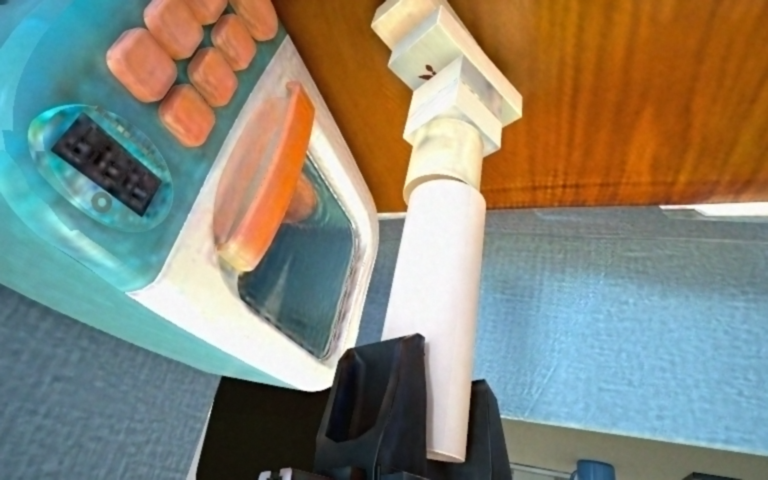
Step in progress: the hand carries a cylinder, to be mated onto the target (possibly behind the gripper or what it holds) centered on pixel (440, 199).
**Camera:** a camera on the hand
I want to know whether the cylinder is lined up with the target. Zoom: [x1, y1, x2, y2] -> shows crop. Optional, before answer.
[280, 130, 620, 470]
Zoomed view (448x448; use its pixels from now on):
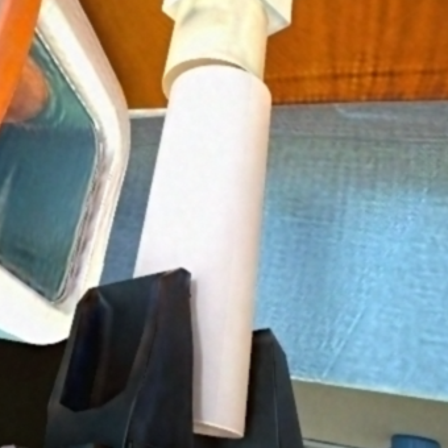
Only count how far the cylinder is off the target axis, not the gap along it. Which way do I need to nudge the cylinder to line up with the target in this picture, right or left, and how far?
Left, 3.0 mm
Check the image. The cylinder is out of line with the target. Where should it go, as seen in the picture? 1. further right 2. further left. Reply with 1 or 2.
2
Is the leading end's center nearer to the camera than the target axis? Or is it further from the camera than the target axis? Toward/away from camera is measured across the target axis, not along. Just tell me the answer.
Further
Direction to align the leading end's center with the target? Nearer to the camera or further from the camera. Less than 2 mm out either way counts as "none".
none
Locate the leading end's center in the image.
(220, 96)
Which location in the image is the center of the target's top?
(210, 91)
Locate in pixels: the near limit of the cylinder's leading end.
(225, 64)
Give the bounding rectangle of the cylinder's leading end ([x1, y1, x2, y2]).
[171, 64, 271, 125]
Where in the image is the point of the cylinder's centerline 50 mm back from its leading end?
(197, 255)
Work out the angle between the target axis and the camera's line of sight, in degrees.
52 degrees
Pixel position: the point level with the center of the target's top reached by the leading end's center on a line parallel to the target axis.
(220, 95)
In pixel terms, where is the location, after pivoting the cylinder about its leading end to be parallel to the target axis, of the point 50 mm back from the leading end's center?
(197, 253)
